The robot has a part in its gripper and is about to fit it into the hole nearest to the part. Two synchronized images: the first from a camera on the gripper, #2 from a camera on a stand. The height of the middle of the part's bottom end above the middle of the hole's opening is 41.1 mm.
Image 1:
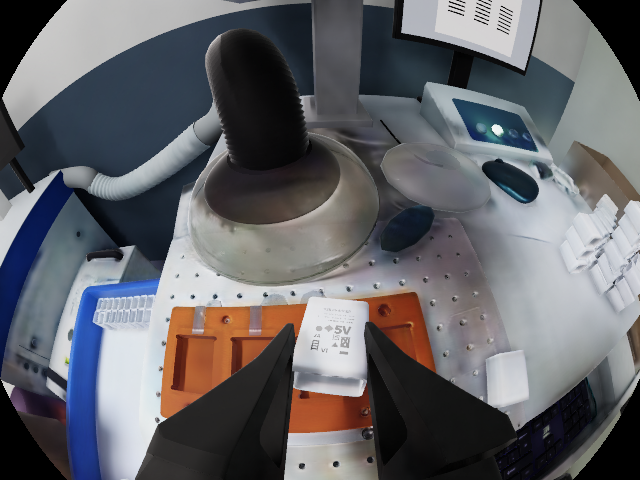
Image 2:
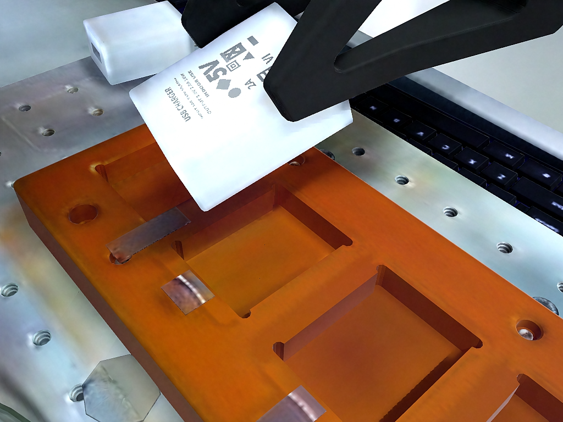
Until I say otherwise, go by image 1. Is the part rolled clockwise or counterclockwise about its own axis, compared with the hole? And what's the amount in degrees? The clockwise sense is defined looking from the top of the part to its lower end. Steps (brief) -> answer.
Across its lower end, its midline runs from [303, 351] to [362, 358]
Matched to the hole, that would run from [302, 357] to [362, 352]
So it's rolled about 13° clockwise
=> 13° clockwise
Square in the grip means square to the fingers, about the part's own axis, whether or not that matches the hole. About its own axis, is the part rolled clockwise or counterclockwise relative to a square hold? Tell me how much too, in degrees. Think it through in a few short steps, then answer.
Across its lower end, its midline runs from [303, 351] to [362, 358]
Square in the fingers, that would run from [302, 355] to [362, 354]
So it's rolled about 9° clockwise
=> 9° clockwise
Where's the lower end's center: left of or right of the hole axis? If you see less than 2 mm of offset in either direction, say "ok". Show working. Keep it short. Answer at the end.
Lower end at [332, 355], hole at [323, 365]
Gap along the axis ≈ 41.1 mm
Pushed straight in, it lands at [330, 365]
Its miss has a component of 7.0 px right
Scale that way ≈ 1.43 px/mm
Offset = 7.0 / 1.43 = 4.9 mm
=> Right
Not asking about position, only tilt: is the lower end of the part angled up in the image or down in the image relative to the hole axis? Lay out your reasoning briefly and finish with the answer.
Lower end at [332, 355]
20 mm back along its center line: [333, 335]
If it were straight, that would be at [334, 348]
The difference has a component of 13.4 px up in the image
At about 2.01 px/mm, that's 13.4 / 2.01 = 6.7 mm
Its top leans asin(6.7 / 20) = 20° that way, so its lower end points down in the image
=> Down
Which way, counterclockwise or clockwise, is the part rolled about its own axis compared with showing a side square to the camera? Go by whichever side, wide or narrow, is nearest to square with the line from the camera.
Clockwise
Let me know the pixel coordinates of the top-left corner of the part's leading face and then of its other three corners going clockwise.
[310, 320], [364, 325], [359, 397], [293, 388]
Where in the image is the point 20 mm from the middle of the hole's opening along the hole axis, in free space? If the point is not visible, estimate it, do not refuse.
[323, 361]
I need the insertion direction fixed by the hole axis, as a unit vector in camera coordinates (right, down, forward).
[0.02, 0.61, 0.79]
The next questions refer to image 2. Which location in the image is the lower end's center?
[252, 134]
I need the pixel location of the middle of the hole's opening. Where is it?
[262, 243]
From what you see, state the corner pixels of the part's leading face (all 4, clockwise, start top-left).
[160, 141], [292, 63], [353, 125], [206, 216]
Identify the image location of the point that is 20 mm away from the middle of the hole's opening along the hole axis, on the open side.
[262, 199]
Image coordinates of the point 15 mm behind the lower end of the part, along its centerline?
[236, 96]
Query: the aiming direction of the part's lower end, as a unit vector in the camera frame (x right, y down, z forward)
[0.24, 0.53, 0.81]
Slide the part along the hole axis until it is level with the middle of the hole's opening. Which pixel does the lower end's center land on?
[254, 234]
